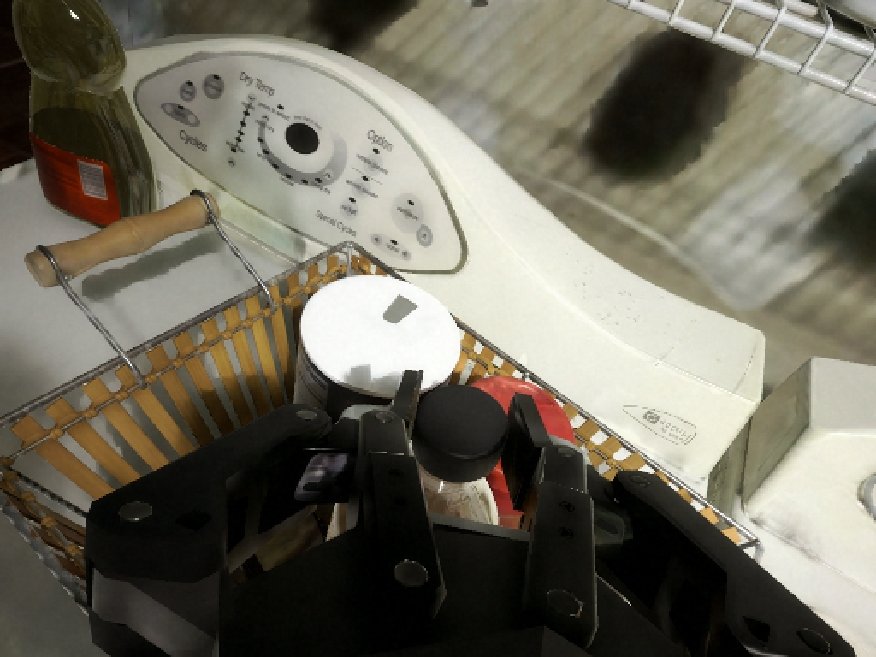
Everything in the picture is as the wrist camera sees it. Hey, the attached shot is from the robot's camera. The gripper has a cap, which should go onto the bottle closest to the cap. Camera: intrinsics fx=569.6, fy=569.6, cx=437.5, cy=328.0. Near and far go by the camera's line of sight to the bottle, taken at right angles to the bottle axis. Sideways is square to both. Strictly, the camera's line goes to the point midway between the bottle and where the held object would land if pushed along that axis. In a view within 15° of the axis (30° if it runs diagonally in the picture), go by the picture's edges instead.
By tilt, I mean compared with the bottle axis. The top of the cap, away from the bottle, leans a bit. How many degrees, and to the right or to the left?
6° to the left
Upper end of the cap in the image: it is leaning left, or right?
left
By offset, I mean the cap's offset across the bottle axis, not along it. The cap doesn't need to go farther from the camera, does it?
Yes, it does.
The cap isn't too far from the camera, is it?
No, it isn't.
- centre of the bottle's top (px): [448, 450]
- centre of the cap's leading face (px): [456, 443]
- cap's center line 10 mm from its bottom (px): [462, 425]
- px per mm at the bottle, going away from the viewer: 2.3
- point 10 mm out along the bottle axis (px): [456, 434]
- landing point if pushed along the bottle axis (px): [445, 466]
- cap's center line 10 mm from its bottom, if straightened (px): [465, 426]
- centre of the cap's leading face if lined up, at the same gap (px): [460, 426]
